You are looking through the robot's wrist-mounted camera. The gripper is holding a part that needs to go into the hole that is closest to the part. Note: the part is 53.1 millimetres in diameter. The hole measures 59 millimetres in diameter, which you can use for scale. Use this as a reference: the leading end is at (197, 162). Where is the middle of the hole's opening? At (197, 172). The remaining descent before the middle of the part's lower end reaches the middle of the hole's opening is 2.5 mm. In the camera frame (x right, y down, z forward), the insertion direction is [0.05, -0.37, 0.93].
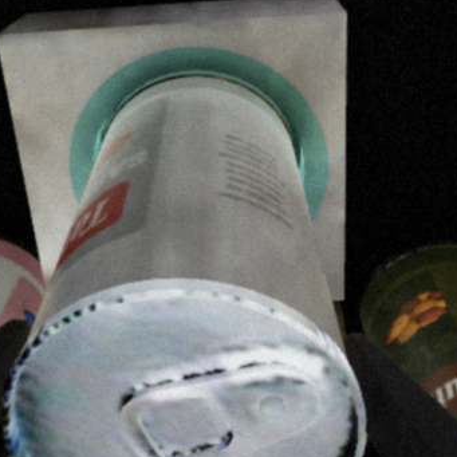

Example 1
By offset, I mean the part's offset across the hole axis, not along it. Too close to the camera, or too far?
Too close.

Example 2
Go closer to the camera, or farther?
Farther.

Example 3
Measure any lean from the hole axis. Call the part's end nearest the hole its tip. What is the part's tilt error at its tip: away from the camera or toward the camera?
The tip is off by 2° toward the camera.

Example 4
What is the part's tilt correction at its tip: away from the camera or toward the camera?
The tip needs 2° away from the camera.

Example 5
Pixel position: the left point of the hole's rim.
(92, 160)

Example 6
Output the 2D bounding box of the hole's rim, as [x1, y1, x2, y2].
[92, 71, 304, 262]

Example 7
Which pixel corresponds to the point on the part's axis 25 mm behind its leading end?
(195, 211)

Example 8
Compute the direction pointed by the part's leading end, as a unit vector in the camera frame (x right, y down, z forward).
[0.03, -0.40, 0.92]

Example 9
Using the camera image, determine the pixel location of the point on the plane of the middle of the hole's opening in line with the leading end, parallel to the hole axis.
(198, 158)

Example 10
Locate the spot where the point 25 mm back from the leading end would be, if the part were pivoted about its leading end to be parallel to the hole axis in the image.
(192, 208)
